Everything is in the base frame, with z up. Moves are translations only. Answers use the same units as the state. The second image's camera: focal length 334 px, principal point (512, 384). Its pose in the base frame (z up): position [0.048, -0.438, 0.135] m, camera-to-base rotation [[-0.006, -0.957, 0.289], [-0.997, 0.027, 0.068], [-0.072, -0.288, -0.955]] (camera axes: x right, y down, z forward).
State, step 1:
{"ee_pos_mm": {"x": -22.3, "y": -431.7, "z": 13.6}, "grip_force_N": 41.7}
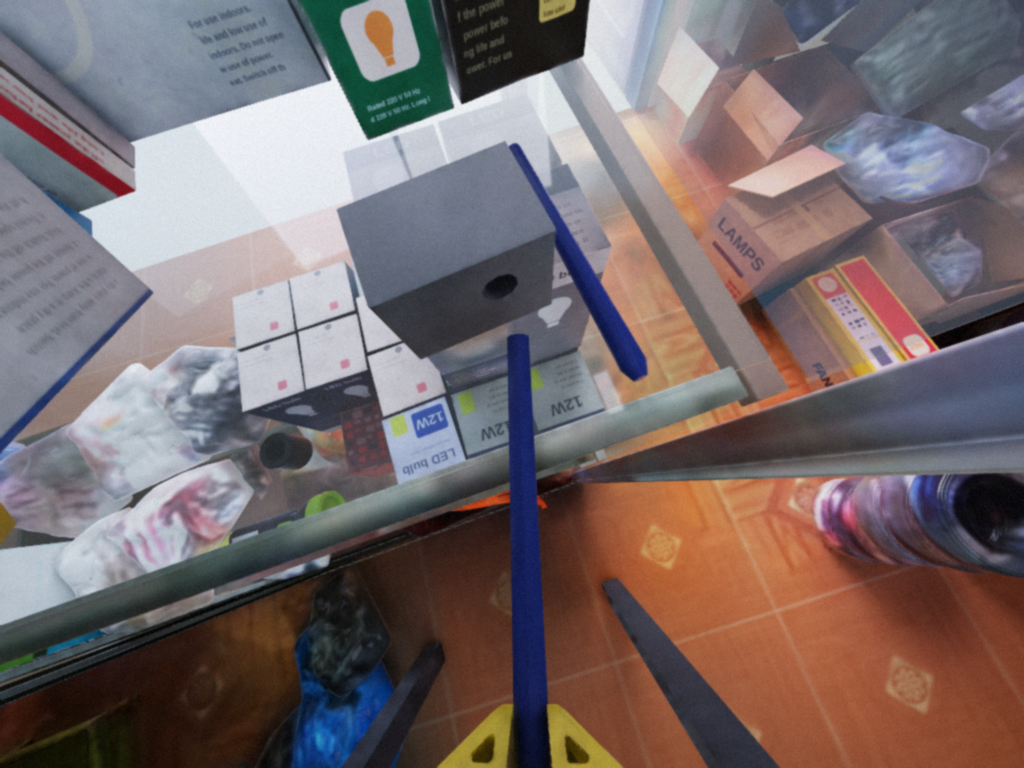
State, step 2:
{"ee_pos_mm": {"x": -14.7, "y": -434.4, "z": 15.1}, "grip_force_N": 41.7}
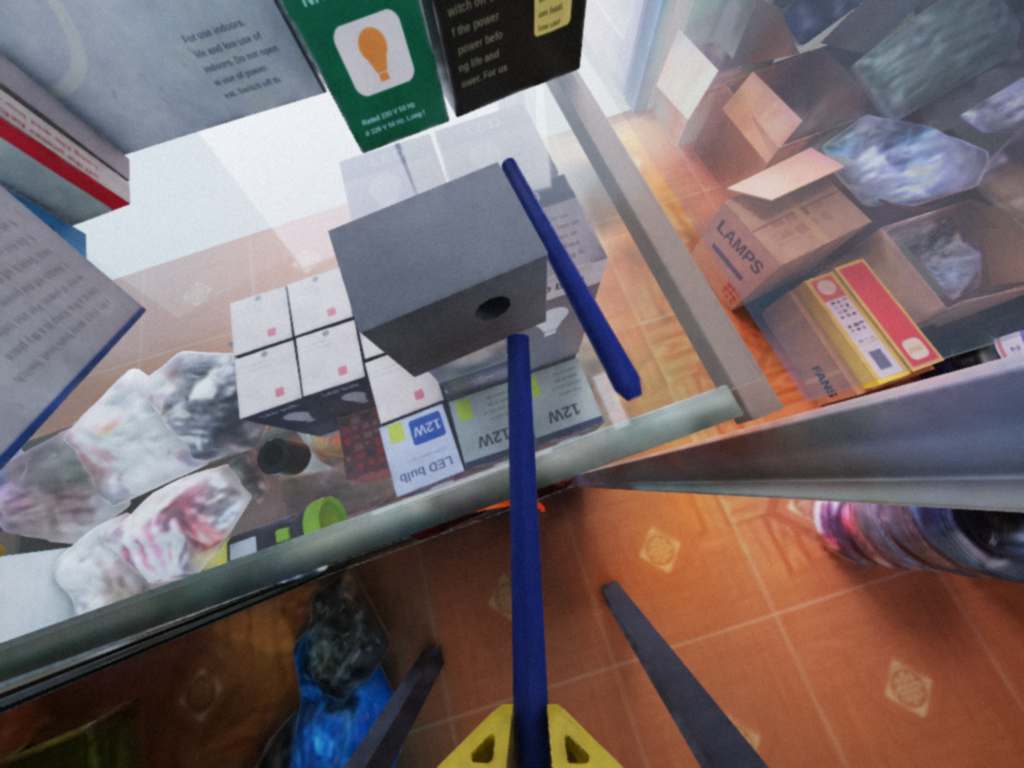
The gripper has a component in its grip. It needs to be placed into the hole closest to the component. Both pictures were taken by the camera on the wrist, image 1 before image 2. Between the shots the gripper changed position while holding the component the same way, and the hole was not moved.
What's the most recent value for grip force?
41.7 N
